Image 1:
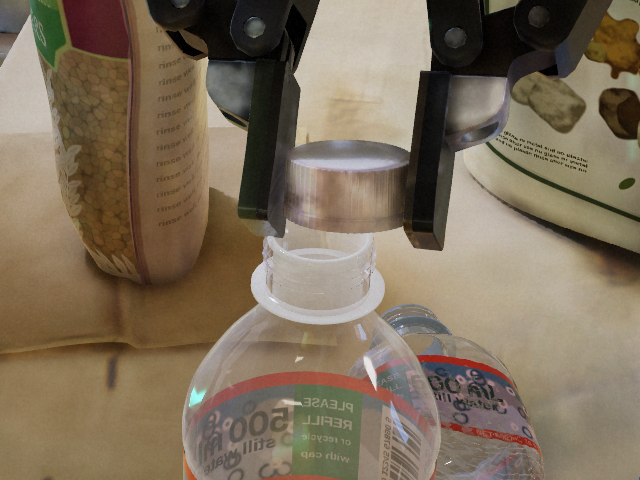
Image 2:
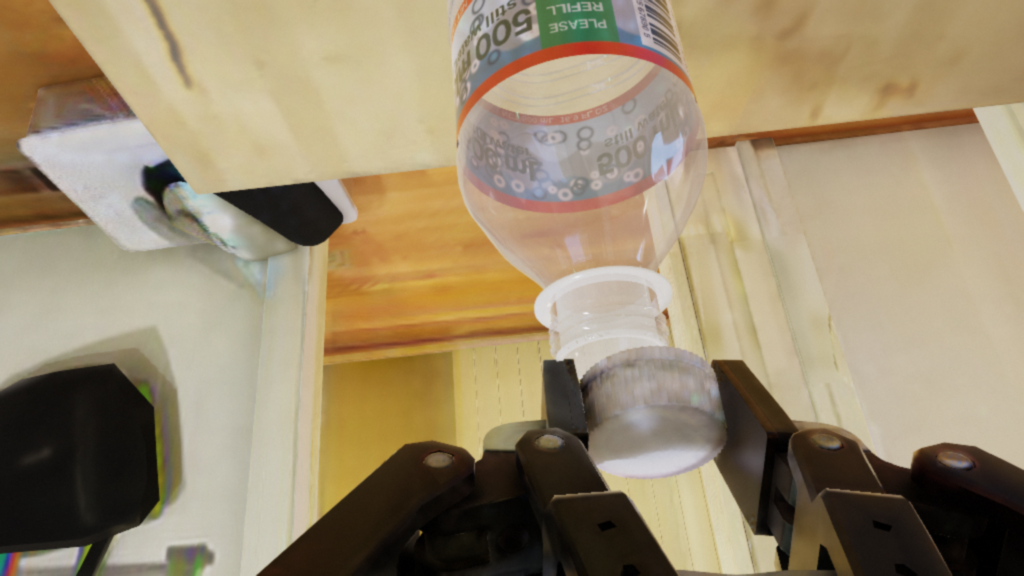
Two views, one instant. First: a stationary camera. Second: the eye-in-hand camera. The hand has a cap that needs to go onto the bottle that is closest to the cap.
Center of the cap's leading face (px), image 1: x=348, y=215
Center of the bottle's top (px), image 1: x=320, y=234
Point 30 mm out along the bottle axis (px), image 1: x=325, y=123
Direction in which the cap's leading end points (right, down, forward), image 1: [-0.02, 0.95, 0.30]
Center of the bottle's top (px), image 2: x=611, y=359
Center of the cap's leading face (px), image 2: x=645, y=387
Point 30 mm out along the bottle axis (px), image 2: x=632, y=493
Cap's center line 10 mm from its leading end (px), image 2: x=652, y=426
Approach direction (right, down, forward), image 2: [-0.08, -0.87, 0.49]
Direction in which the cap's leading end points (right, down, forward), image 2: [-0.01, -0.73, 0.69]
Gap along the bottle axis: 7.0 mm
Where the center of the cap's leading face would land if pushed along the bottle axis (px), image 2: x=640, y=358
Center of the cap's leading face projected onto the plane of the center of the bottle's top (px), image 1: x=347, y=240
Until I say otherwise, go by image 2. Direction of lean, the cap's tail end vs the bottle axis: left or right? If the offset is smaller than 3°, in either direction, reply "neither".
neither
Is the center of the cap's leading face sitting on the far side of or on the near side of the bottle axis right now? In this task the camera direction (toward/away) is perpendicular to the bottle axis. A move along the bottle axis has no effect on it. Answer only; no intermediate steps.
Far side
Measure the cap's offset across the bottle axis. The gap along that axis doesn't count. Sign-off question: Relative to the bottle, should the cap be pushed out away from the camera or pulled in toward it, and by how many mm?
In toward the camera, 2.2 mm
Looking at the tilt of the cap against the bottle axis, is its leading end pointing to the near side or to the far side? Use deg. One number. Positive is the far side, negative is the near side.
15
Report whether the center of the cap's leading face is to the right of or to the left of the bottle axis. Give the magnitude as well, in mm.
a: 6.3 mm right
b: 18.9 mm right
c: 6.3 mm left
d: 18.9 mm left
a
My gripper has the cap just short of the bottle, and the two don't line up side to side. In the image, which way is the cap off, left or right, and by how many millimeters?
Right, 6.3 mm
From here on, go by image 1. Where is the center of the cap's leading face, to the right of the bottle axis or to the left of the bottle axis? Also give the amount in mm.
Right, 6.4 mm
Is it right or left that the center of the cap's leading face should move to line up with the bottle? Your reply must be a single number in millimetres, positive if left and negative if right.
6.4
